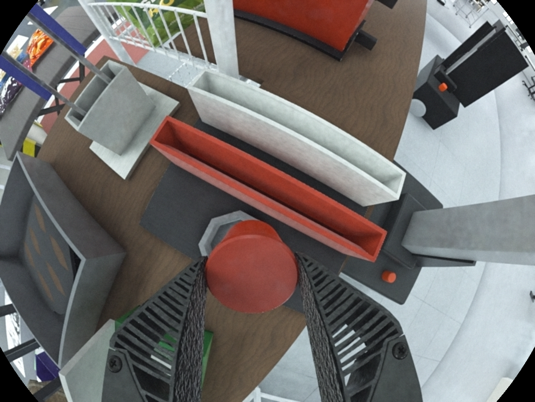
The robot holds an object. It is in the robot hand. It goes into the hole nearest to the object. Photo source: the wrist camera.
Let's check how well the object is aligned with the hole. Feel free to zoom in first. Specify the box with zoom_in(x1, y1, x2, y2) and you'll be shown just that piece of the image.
zoom_in(160, 160, 320, 320)
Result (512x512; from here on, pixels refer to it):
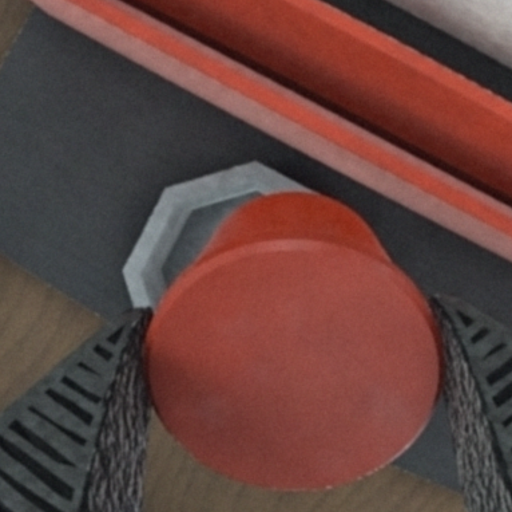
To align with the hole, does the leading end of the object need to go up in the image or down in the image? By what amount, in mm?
5.8 mm down
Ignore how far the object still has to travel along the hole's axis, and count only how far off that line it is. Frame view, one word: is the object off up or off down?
up
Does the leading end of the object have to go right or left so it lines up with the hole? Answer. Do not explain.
left
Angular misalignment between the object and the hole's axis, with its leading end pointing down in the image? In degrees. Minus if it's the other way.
-18
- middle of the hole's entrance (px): (243, 285)
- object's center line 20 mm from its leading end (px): (293, 332)
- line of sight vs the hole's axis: 8°
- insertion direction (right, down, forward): [-0.07, 0.11, 0.99]
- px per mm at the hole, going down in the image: 4.3
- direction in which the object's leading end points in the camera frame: [-0.07, -0.21, 0.98]
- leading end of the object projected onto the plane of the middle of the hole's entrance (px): (295, 261)
